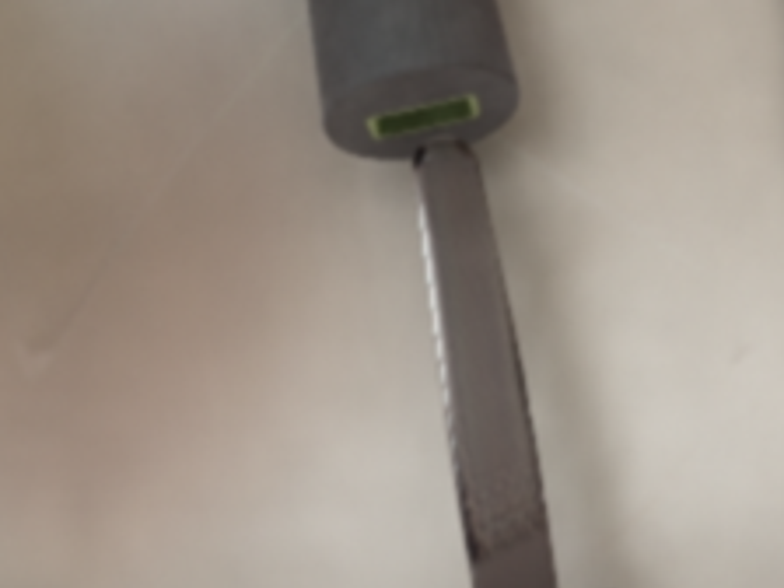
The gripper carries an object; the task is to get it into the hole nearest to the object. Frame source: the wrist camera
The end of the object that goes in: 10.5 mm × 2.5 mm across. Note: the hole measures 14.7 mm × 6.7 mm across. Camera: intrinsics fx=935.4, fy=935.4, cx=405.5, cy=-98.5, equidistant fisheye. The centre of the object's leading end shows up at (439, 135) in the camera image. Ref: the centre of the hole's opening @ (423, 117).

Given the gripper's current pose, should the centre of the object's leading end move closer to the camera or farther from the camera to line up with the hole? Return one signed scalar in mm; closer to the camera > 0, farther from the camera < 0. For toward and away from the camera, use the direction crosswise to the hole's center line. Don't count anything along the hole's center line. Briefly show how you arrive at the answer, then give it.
Leading end at (439, 135), hole at (423, 117)
Gap along the axis ≈ 2.6 mm
Pushed straight in, it lands at (436, 120)
Its miss has a component of 5.1 px farther from the camera
Scale that way ≈ 2.88 px/mm
Offset = 5.1 / 2.88 = 1.8 mm
So: +1.8

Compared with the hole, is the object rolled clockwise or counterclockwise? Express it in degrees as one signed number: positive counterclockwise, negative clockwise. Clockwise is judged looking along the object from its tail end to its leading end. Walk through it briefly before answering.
Across its leading end, its midline runs from (417, 138) to (461, 132)
Matched to the hole, that would run from (417, 140) to (461, 131)
So it's rolled about 8° clockwise
So: -8
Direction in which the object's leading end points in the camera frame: [-0.14, -0.76, 0.64]
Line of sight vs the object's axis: 65°
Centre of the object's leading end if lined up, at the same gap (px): (426, 133)
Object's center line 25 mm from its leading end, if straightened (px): (472, 292)
